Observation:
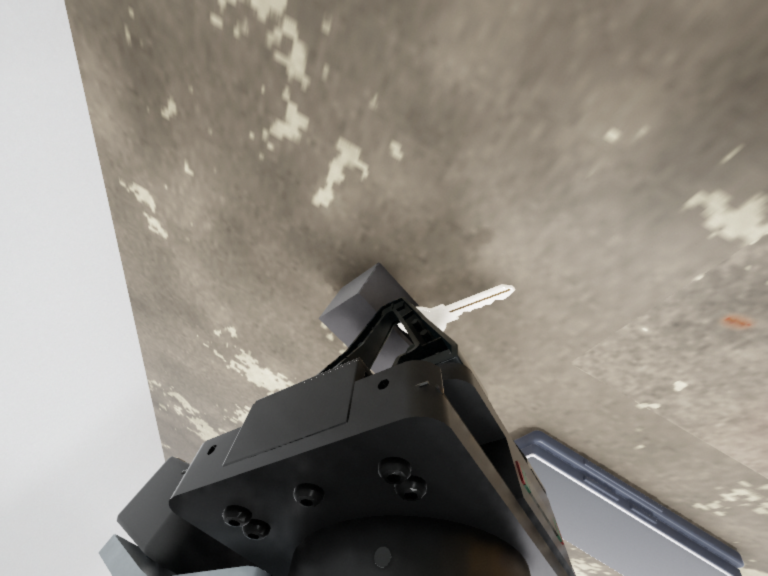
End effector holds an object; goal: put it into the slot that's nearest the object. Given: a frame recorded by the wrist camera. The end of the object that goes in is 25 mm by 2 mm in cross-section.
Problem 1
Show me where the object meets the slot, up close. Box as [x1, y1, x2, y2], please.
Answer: [330, 200, 590, 460]
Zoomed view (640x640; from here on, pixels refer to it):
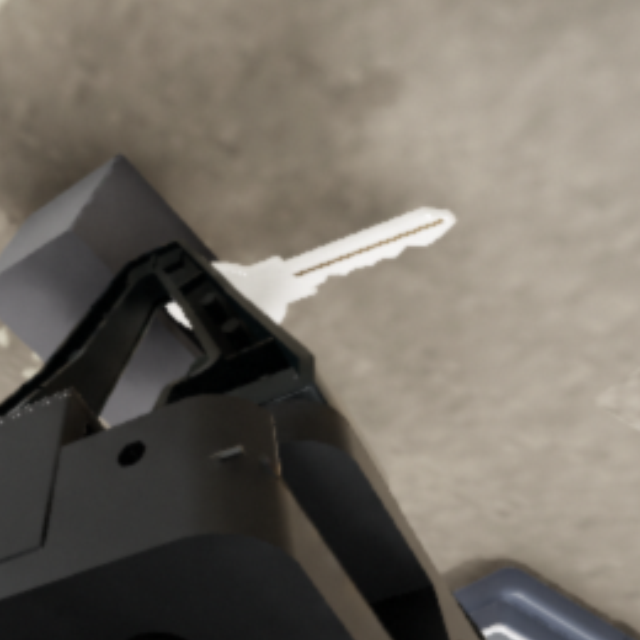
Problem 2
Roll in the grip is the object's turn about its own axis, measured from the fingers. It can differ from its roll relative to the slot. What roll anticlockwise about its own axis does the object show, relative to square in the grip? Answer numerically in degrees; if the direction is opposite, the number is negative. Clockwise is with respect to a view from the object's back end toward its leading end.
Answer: +15
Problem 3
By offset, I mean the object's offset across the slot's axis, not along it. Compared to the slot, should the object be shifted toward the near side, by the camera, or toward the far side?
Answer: Toward the far side, 6.9 mm.
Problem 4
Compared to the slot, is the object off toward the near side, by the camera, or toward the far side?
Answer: Toward the near side, 6.9 mm.
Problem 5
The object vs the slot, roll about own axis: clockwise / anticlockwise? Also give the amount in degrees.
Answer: 17° anticlockwise
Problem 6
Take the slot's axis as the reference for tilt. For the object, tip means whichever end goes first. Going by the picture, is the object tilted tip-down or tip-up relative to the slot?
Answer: tip-up
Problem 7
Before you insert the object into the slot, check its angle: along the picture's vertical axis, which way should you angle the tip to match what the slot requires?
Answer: Down
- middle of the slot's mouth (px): (183, 320)
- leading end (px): (179, 318)
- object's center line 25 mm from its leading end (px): (273, 282)
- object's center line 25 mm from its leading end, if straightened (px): (270, 275)
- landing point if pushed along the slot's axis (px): (163, 326)
